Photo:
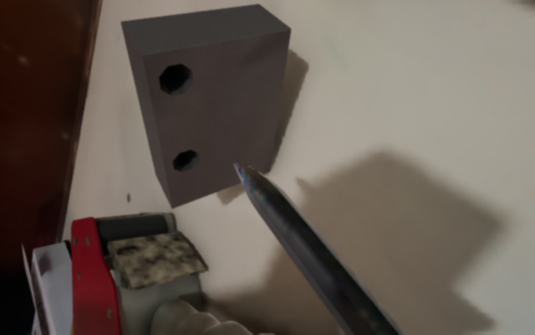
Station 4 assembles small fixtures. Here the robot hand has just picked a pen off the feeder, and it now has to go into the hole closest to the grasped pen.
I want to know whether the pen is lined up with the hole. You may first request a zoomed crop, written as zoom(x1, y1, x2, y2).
zoom(70, 30, 350, 310)
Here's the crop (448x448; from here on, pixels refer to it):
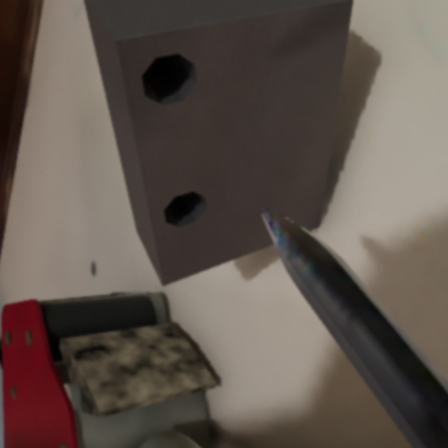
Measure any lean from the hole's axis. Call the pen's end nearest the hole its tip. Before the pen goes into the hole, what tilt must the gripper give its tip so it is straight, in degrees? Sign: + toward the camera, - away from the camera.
+7°
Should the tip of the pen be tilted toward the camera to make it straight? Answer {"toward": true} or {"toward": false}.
{"toward": true}
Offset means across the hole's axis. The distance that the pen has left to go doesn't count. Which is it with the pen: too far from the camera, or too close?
Too far from the camera, 3.6 mm.
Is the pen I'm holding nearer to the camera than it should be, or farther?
It's farther than it should be.
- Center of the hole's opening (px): (170, 80)
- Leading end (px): (264, 210)
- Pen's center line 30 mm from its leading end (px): (371, 333)
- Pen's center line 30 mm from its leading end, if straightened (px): (365, 353)
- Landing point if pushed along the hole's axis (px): (181, 91)
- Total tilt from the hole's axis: 8 degrees
